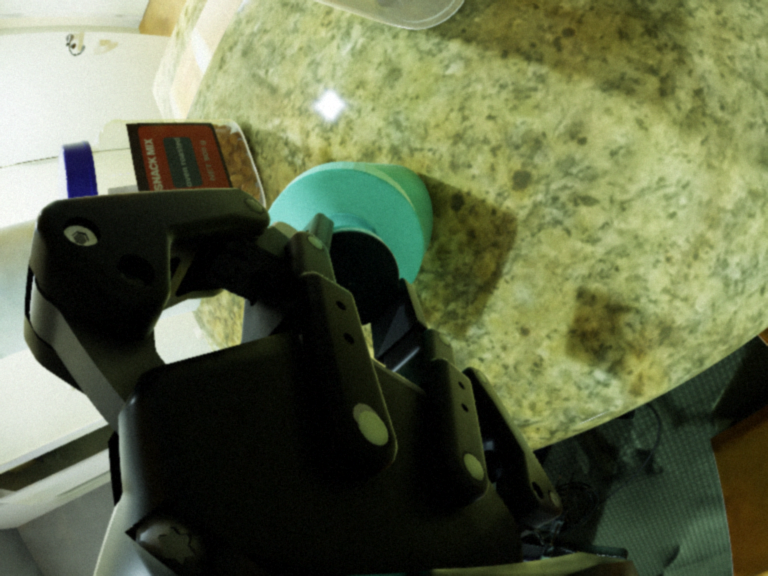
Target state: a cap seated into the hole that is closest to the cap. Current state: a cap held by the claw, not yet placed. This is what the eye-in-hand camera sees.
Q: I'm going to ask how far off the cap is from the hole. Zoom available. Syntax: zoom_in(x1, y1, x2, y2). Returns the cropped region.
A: zoom_in(240, 110, 470, 340)
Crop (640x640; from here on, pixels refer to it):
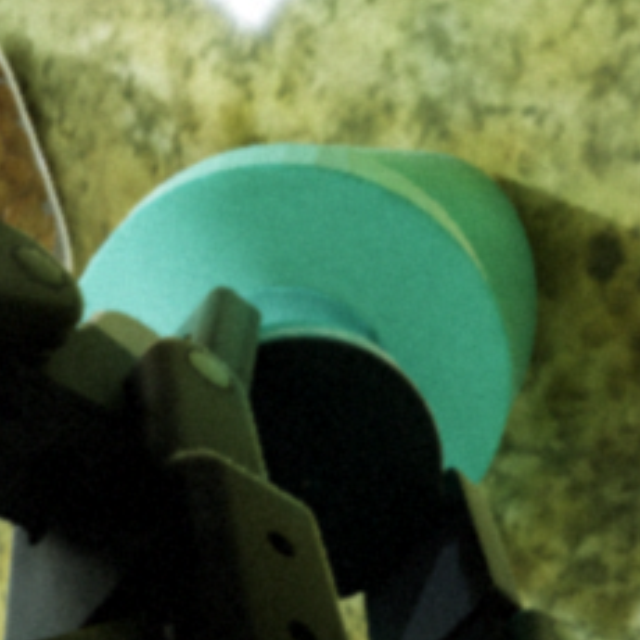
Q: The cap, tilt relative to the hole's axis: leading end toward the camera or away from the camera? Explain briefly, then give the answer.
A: Leading end at (295, 450)
10 mm back along its center line: (302, 472)
If it were straight, that would be at (292, 483)
The difference has a component of 11.1 px toward the camera
At about 6.11 px/mm, that's 11.1 / 6.11 = 1.8 mm
Its back end leans asin(1.8 / 10) = 10° that way, so its leading end points away from the camera
Answer: away
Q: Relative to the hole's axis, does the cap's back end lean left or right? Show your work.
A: Leading end at (295, 450)
10 mm back along its center line: (302, 472)
If it were straight, that would be at (292, 483)
The difference has a component of 8.8 px right
At about 6.98 px/mm, that's 8.8 / 6.98 = 1.3 mm
Its back end leans asin(1.3 / 10) = 7° that way, so its leading end points left
Answer: right
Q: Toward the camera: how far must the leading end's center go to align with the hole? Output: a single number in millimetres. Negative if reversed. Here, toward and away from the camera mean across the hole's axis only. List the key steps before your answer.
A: Leading end at (295, 450), hole at (282, 392)
Gap along the axis ≈ 35.1 mm
Pushed straight in, it lands at (303, 363)
Its miss has a component of 31.7 px toward the camera
Scale that way ≈ 4.93 px/mm
Offset = 31.7 / 4.93 = 6.4 mm
Answer: -6.4
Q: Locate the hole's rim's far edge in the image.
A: (271, 488)
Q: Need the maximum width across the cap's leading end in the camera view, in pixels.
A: 264 px
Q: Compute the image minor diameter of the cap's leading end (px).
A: 249 px
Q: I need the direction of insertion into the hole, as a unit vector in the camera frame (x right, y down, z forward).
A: [-0.05, -0.50, 0.86]
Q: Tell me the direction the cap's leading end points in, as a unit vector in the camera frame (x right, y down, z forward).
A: [-0.20, -0.35, 0.92]
